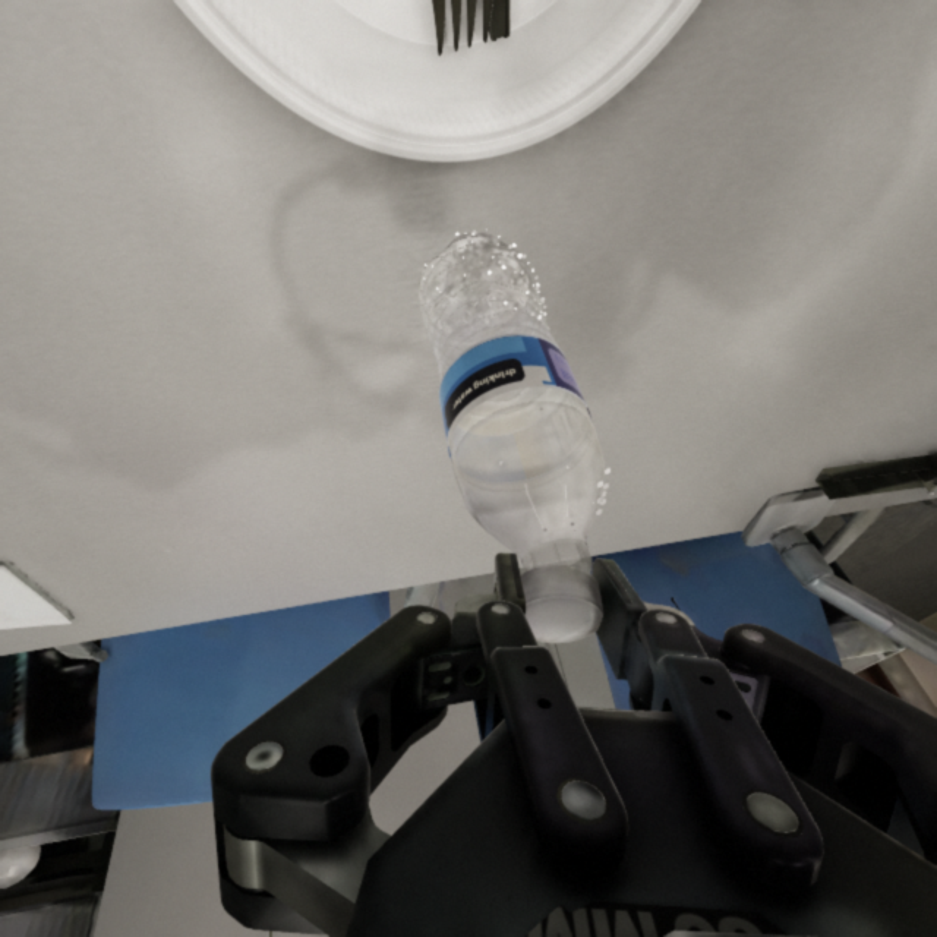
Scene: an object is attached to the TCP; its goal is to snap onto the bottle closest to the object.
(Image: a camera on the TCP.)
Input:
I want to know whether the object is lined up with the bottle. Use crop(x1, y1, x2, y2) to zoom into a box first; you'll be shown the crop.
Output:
crop(490, 510, 660, 680)
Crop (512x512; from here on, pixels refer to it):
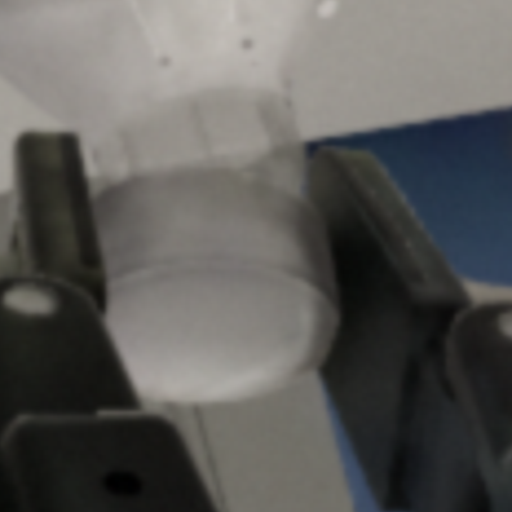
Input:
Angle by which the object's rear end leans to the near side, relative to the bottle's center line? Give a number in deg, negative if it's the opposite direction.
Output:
12
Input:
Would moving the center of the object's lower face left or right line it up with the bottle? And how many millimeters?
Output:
4 mm right
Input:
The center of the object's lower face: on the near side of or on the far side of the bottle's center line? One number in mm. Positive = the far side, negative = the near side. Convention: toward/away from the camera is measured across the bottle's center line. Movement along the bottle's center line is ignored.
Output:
-5
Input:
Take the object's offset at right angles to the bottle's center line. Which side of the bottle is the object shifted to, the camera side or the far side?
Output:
The camera side, 5 mm.
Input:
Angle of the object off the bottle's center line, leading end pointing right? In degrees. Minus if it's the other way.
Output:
8
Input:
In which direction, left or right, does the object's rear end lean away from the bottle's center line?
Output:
Left
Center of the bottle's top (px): (214, 207)
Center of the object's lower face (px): (191, 241)
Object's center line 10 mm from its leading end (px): (200, 322)
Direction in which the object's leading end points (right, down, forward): [0.04, -0.68, 0.73]
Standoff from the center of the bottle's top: 5 mm
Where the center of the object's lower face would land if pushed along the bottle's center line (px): (179, 198)
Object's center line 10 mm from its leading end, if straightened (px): (216, 328)
